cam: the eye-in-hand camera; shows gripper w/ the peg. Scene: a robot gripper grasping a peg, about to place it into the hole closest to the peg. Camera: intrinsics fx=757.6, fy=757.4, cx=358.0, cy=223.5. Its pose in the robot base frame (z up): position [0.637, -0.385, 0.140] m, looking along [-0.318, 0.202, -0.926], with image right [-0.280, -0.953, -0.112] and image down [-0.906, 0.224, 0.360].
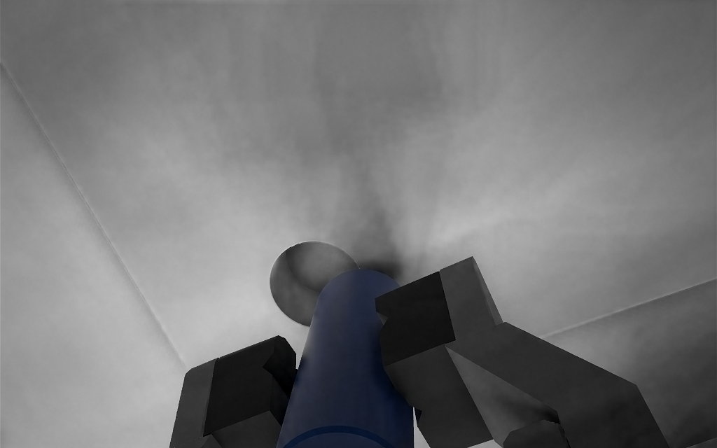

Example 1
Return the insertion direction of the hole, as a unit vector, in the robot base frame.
[0.00, 0.00, -1.00]
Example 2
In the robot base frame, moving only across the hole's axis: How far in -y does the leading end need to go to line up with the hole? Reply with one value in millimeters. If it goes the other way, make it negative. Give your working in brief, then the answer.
Move right ≈ -9.2 mm, along [-0.53, -0.85, 0.00]
Move away from the camera ≈ 0.5 mm, along [-0.85, 0.53, 0.00]
y: -9.2 × -0.85 + 0.5 × 0.53 = 8.1 mm
=> -8.1
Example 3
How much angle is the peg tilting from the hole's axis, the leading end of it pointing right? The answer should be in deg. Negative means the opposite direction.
-2
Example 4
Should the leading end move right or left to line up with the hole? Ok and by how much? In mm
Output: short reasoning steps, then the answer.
Leading end at (363, 312), hole at (316, 285)
Gap along the axis ≈ 5.5 mm
Pushed straight in, it lands at (366, 298)
Its miss has a component of 51.6 px right
Scale that way ≈ 5.63 px/mm
Offset = 51.6 / 5.63 = 9.2 mm
=> Left, 9.2 mm
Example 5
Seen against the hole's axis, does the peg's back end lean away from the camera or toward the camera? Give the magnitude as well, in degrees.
Toward, 5°
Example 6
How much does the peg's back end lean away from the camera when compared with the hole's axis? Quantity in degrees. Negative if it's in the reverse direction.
-5
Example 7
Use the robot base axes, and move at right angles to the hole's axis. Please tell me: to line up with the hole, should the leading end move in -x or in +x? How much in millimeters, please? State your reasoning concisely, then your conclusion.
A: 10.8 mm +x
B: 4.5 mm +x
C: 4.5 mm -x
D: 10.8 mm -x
Move right ≈ -9.2 mm, along [-0.53, -0.85, 0.00]
Move away from the camera ≈ 0.5 mm, along [-0.85, 0.53, 0.00]
x: -9.2 × -0.53 + 0.5 × -0.85 = 4.5 mm
=> B
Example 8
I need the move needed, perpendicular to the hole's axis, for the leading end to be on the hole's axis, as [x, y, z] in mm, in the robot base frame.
[4.4, 8.0, 0.0]
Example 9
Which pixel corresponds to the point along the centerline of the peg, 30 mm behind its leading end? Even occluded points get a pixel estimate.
(351, 403)
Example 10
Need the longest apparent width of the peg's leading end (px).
95 px
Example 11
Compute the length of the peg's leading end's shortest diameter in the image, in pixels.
87 px
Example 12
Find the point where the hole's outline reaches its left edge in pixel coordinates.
(270, 272)
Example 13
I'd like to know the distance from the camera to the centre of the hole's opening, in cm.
13.5 cm
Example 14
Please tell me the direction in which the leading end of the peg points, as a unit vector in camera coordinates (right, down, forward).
[0.06, -0.29, 0.95]
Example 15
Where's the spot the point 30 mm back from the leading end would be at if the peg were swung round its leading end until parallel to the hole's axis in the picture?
(339, 417)
